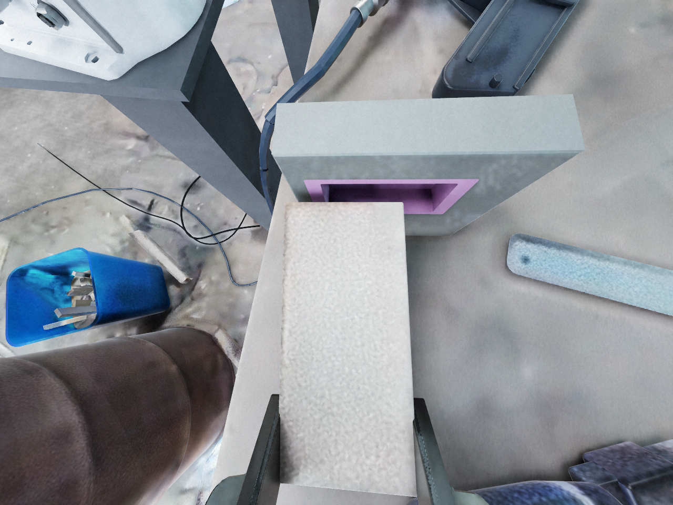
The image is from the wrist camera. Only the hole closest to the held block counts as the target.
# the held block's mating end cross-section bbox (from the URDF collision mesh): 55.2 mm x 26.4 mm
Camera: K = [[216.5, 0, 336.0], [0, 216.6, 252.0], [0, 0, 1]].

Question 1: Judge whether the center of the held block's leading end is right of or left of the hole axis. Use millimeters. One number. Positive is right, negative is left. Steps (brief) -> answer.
Leading end at (344, 211), hole at (383, 199)
Gap along the axis ≈ 5.4 mm
Pushed straight in, it lands at (344, 201)
Its miss has a component of 38.7 px left
Scale that way ≈ 1.97 px/mm
Offset = 38.7 / 1.97 = 19.6 mm
Answer: -19.6
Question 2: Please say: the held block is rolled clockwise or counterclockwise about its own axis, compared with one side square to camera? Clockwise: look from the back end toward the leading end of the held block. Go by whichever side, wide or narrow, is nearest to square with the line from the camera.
counterclockwise
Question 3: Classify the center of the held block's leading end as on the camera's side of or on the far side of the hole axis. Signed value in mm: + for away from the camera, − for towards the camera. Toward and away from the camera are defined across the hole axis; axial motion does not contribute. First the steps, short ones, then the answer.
Leading end at (344, 211), hole at (383, 199)
Gap along the axis ≈ 5.4 mm
Pushed straight in, it lands at (344, 201)
Its miss has a component of 1.0 px away from the camera
Scale that way ≈ 0.86 px/mm
Offset = 1.0 / 0.86 = 1.2 mm
Answer: 1.2
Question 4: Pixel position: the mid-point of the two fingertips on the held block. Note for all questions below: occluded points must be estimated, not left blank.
(345, 399)
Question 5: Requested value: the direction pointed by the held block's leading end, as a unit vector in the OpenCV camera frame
[0.03, -0.99, 0.13]
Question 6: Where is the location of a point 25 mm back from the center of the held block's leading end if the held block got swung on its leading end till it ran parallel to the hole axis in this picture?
(342, 258)
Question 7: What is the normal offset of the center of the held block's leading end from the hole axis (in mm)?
19.7
